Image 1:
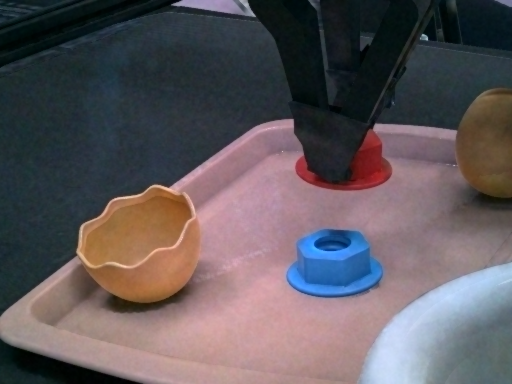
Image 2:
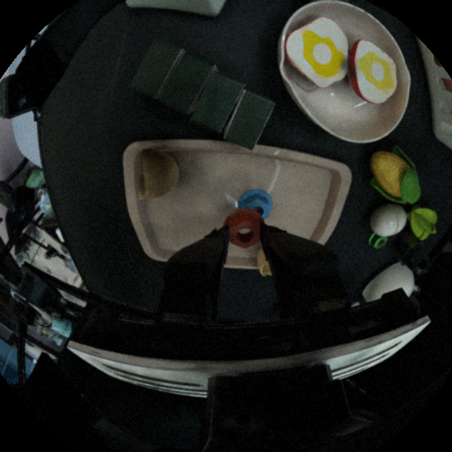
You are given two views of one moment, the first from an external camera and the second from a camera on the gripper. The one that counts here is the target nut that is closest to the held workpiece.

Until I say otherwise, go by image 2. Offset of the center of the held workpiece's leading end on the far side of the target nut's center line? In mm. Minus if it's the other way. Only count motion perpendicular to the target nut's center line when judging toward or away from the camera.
-3.3
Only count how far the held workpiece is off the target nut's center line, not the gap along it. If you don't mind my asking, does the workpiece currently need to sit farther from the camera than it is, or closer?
farther
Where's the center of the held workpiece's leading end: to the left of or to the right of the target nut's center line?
Left
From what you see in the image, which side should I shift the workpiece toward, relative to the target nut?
The right
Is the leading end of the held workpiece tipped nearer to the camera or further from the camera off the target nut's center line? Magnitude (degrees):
5.5 degrees further
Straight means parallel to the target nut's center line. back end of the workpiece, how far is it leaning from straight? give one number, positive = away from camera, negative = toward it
-5.5°
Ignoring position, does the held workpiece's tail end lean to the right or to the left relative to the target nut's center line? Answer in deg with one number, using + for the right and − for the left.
+0.8
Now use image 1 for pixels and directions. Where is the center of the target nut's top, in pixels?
(332, 242)
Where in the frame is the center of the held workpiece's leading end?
(343, 171)
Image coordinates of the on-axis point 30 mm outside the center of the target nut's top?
(327, 163)
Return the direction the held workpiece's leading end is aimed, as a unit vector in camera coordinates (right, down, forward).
[-0.01, 0.91, 0.42]
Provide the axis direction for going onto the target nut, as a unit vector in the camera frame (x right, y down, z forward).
[0.08, 0.92, 0.39]
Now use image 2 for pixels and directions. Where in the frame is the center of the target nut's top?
(256, 212)
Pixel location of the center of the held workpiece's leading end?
(244, 226)
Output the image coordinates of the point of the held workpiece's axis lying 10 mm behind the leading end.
(244, 233)
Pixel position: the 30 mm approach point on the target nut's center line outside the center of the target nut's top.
(261, 233)
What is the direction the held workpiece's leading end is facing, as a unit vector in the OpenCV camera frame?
[0.02, -0.55, 0.83]
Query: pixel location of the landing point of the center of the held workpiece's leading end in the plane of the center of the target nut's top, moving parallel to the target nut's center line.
(242, 211)
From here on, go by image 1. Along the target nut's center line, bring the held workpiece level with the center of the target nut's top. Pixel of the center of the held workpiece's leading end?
(346, 227)
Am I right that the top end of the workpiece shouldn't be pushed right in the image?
Yes
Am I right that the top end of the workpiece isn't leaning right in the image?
No
